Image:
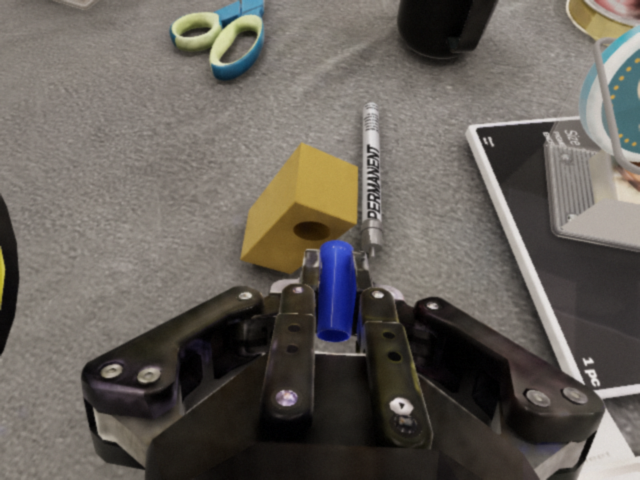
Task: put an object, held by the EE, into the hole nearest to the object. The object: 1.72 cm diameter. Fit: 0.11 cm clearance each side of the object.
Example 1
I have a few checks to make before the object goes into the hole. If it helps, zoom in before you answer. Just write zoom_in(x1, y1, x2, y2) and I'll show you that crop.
zoom_in(270, 180, 450, 360)
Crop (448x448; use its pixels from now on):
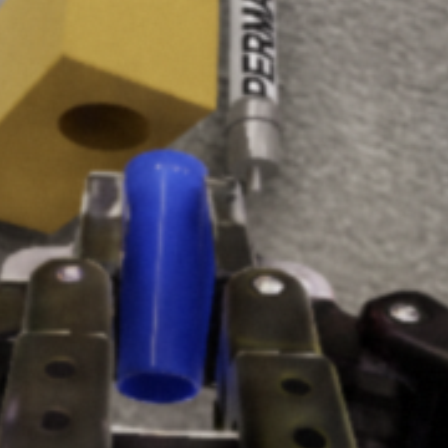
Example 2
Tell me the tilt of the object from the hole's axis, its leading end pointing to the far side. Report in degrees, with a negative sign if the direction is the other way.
6
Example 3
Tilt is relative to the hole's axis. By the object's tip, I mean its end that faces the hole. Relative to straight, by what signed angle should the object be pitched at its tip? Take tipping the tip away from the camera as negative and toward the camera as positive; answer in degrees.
+6°
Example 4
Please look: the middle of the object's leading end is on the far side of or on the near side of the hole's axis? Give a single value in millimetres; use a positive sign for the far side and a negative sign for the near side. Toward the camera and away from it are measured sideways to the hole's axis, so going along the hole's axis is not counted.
0
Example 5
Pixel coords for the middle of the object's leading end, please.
(165, 172)
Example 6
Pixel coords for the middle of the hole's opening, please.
(104, 127)
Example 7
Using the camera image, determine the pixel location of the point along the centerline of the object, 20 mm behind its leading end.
(162, 260)
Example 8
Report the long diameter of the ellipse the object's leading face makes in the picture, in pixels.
86
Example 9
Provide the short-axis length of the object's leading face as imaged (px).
48
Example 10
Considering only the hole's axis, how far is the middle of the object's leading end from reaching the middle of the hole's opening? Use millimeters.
10 mm
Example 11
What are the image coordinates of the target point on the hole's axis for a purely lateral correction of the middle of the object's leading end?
(101, 169)
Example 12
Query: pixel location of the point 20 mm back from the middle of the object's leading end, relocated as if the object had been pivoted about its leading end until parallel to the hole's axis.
(161, 265)
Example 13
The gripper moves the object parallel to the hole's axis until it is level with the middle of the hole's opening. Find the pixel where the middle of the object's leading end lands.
(167, 131)
